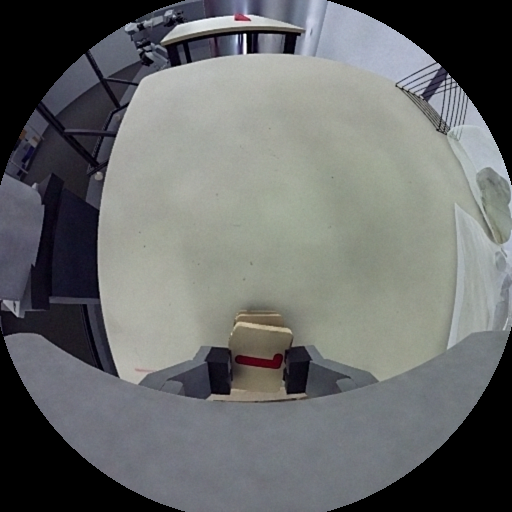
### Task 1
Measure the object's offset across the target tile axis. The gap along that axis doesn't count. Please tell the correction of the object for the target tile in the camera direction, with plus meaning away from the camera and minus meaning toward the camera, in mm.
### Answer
-2 mm
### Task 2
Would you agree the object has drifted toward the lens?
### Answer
No
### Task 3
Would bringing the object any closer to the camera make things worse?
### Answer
No
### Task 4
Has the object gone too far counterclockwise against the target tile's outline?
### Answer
No
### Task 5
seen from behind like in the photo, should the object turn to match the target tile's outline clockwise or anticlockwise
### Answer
anticlockwise
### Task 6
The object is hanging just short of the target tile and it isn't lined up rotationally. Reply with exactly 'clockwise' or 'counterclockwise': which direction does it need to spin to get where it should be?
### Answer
counterclockwise
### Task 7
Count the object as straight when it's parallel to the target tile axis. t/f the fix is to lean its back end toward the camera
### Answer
true
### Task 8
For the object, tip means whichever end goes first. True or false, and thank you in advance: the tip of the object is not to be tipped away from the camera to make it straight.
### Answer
False
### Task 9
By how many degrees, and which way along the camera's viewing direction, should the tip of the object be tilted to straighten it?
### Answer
9.8° away from the camera
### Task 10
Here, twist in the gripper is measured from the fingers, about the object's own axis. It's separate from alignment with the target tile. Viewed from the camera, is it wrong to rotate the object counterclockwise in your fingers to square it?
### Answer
No
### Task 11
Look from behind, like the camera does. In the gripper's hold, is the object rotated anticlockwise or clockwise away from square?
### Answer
It's rotated clockwise by 9.2 degrees.
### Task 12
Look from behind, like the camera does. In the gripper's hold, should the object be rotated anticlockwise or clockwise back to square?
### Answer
It should be rotated anticlockwise by 9.2 degrees.
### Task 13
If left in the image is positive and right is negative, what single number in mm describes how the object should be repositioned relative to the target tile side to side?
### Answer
-2 mm
